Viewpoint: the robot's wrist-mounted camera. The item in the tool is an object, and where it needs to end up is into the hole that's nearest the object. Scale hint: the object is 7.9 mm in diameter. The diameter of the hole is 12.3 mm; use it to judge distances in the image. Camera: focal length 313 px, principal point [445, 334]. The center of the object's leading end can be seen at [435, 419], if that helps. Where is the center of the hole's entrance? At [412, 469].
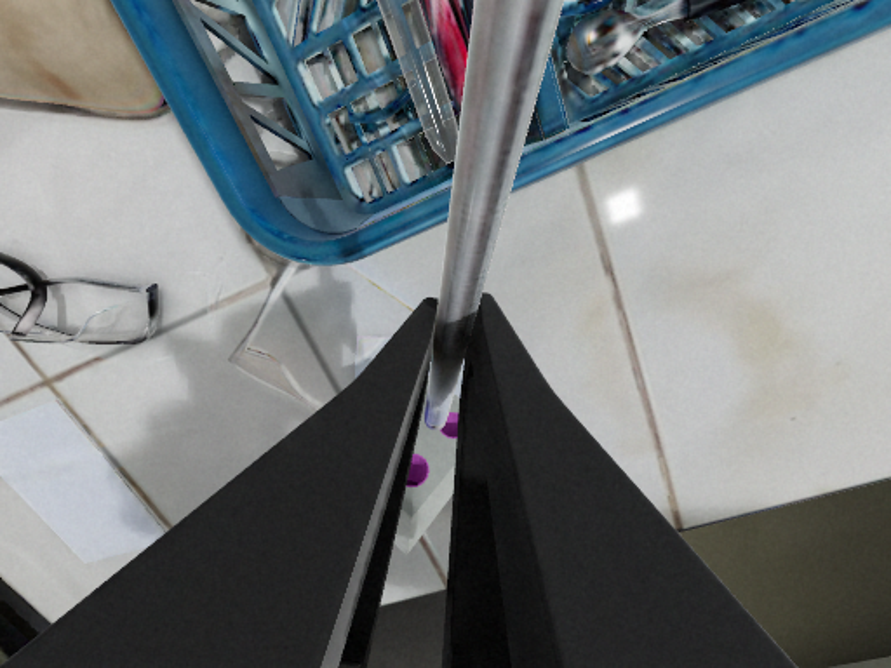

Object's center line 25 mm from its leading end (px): [441, 387]
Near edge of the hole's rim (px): [409, 485]
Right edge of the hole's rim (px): [427, 471]
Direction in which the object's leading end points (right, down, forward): [-0.10, 0.59, 0.80]
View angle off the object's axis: 21.5 degrees
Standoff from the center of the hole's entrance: 2.85 cm
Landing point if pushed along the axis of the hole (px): [428, 458]
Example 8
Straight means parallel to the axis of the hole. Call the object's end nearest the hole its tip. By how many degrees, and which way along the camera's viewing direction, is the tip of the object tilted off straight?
11.7° away from the camera
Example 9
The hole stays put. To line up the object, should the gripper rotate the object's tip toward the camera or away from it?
Rotate the tip 11.7° toward the camera.
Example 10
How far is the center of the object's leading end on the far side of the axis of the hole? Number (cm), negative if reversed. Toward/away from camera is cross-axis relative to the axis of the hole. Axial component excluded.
0.56
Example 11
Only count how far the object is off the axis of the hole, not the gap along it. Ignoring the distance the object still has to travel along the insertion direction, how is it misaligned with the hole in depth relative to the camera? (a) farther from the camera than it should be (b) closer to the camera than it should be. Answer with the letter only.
a
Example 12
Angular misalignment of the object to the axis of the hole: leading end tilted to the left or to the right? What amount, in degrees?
0.2 degrees right
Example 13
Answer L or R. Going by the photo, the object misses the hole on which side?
R
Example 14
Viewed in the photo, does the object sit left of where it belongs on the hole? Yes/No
No
